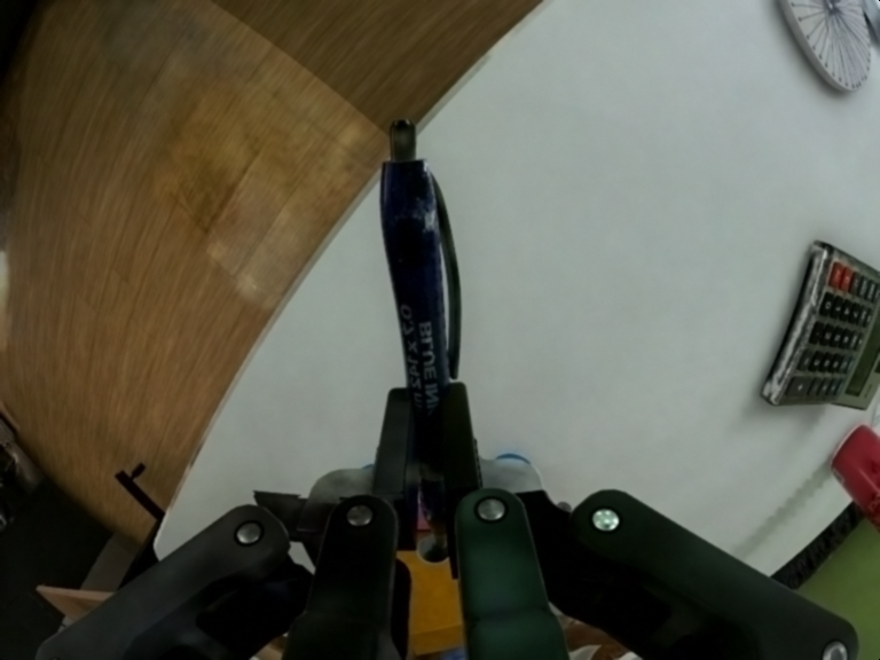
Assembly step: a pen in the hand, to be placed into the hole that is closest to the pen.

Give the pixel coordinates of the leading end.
[442, 545]
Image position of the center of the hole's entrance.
[435, 549]
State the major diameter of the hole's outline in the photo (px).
33
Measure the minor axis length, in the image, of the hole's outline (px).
27
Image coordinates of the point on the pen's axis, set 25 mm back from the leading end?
[439, 513]
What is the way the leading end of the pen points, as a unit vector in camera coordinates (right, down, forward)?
[0.05, 0.87, 0.49]
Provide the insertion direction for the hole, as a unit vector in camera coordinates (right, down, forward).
[0.06, 0.90, 0.42]
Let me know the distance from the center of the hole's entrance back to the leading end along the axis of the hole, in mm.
4.6
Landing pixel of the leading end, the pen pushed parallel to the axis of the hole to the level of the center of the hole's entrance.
[443, 551]
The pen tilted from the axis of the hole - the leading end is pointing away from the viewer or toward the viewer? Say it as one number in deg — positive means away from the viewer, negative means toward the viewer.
4
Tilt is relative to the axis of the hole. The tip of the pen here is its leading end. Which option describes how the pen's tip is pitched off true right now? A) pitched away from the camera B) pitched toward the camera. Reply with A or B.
A
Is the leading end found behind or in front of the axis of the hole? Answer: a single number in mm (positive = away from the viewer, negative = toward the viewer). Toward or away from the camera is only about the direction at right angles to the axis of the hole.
-1.6
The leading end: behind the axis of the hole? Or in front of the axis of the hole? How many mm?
1.6 mm in front
